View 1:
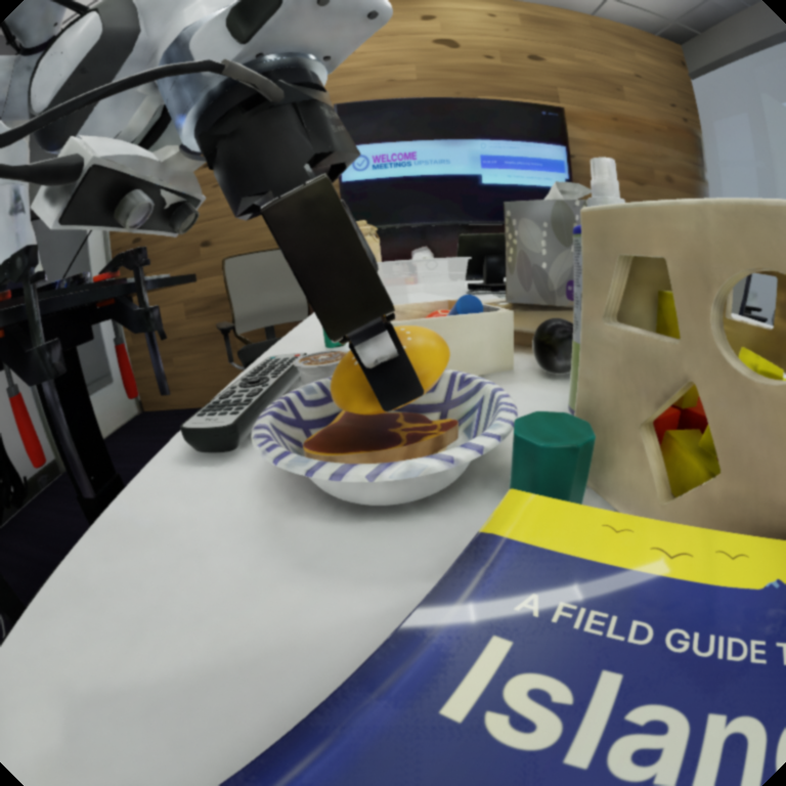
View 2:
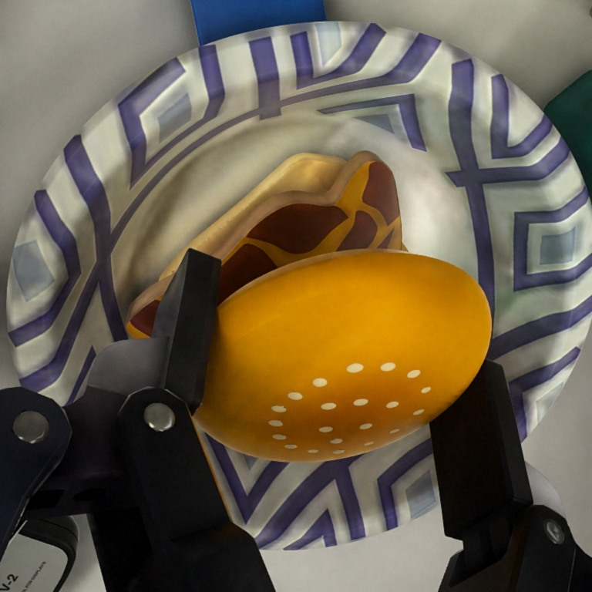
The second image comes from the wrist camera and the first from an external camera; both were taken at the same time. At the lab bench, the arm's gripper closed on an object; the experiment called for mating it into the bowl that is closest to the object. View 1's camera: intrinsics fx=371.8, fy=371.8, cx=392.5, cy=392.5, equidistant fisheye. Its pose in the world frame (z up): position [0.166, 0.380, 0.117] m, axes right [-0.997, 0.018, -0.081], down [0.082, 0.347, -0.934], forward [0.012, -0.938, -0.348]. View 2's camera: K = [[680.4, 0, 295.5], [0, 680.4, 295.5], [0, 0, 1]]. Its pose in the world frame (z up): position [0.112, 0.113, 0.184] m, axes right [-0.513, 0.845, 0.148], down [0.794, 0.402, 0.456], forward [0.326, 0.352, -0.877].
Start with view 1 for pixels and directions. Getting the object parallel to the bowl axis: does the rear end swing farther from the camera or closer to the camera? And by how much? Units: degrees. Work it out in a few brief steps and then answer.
Leading end at (392, 376)
10 mm back along its center line: (385, 363)
If it were straight, that would be at (390, 360)
The difference has a component of 1.2 px closer to the camera
At about 0.48 px/mm, that's 1.2 / 0.48 = 2.5 mm
Its rear end leans asin(2.5 / 10) = 14° that way, so its leading end points farther from the camera
Answer: Farther, 14°

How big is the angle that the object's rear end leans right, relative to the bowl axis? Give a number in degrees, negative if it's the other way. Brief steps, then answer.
Leading end at (392, 376)
10 mm back along its center line: (385, 363)
If it were straight, that would be at (390, 360)
The difference has a component of 5.5 px left
At about 1.79 px/mm, that's 5.5 / 1.79 = 3.1 mm
Its rear end leans asin(3.1 / 10) = 18° that way, so its leading end points right
Answer: -18

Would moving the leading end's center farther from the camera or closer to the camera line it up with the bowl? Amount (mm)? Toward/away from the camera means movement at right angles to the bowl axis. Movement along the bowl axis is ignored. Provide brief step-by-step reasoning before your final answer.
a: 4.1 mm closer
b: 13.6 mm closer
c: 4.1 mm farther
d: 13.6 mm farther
View 1: leading end at (392, 376), bowl at (382, 402)
View 2: leading end at (330, 342), bowl at (320, 341)
Let g be the gap along the axis, d the offset away from view 1's camera, and s the offset to the right in view 1
s ≈ 6.8 mm
In view 1 it looks 14.2 mm out along the axis: 0.93 g + 0.37 d - 0.01 s = 14.2
In view 2 it looks 1.0 mm out along the axis: 0.54 g - 0.61 d - 0.57 s = 1.0
Solving: g = 13.7 mm, d = 4.1 mm
Answer: a

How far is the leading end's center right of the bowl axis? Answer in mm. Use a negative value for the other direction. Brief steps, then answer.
Leading end at (392, 376), bowl at (382, 402)
Gap along the axis ≈ 13.7 mm
Pushed straight in, it lands at (394, 399)
Its miss has a component of 11.8 px right
Scale that way ≈ 1.74 px/mm
Offset = 11.8 / 1.74 = 6.8 mm
Answer: 6.8

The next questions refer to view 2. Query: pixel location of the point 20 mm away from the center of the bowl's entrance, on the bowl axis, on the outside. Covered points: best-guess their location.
(336, 386)

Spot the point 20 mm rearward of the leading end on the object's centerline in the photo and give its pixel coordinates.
(352, 417)

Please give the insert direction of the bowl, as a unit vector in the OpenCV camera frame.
[-0.15, -0.46, 0.88]

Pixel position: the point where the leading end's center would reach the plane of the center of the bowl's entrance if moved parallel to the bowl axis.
(320, 313)

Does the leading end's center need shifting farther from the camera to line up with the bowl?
Yes
